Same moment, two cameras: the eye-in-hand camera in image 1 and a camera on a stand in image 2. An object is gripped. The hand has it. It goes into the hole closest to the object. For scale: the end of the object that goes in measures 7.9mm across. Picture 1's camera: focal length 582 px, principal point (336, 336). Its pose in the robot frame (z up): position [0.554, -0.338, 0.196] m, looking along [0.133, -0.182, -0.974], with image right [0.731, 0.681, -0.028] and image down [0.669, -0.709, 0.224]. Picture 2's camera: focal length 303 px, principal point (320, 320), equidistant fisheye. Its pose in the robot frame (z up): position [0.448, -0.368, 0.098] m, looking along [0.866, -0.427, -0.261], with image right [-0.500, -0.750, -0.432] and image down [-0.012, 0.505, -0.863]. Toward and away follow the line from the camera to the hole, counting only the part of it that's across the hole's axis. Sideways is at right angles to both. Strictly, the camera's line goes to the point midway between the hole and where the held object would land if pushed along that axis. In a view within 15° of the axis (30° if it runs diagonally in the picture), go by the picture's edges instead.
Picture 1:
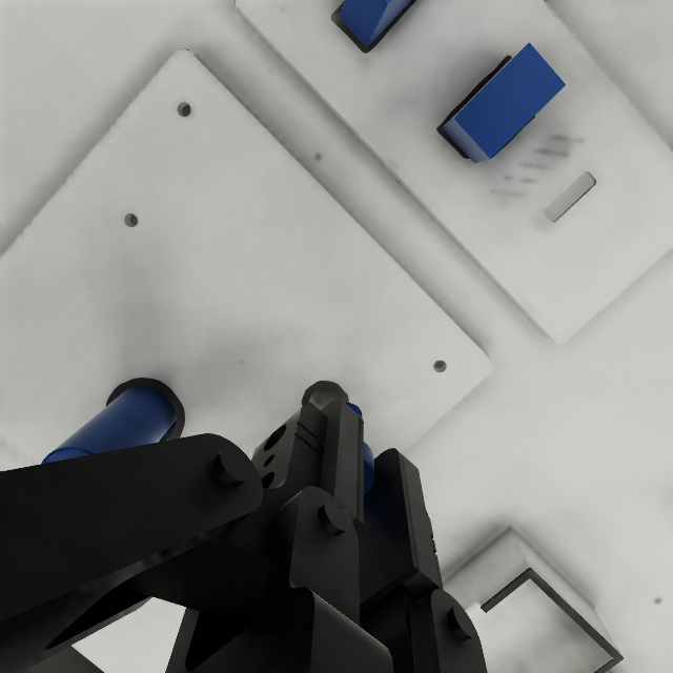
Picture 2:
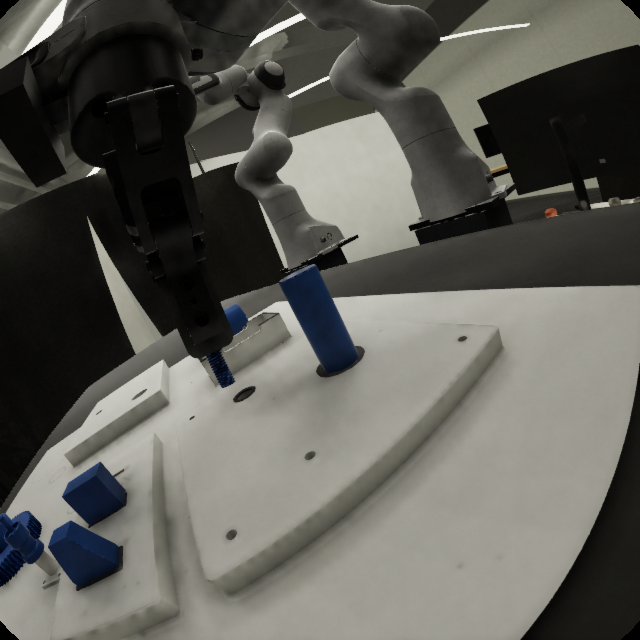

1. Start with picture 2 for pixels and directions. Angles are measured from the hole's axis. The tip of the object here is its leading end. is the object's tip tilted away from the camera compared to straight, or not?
no
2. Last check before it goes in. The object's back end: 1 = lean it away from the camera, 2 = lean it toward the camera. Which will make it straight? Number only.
2
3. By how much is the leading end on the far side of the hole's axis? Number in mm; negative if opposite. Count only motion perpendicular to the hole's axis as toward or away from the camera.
4.2
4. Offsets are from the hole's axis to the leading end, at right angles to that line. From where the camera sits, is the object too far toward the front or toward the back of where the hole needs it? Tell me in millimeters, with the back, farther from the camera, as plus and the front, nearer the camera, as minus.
+4.2 mm
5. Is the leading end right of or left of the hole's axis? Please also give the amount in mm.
Left, 4.0 mm
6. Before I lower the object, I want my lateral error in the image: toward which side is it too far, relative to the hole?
The left.
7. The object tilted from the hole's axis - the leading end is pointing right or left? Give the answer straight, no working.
Left
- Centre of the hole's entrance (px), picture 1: (325, 403)
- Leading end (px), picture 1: (346, 414)
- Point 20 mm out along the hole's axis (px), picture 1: (321, 432)
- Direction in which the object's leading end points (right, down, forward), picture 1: [0.02, -0.37, 0.93]
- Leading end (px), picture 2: (228, 384)
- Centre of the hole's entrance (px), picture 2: (244, 394)
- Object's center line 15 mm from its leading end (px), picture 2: (214, 356)
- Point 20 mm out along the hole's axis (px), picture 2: (222, 358)
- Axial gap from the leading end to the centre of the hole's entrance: 6.9 mm
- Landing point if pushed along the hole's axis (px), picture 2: (235, 395)
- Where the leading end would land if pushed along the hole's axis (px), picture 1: (347, 405)
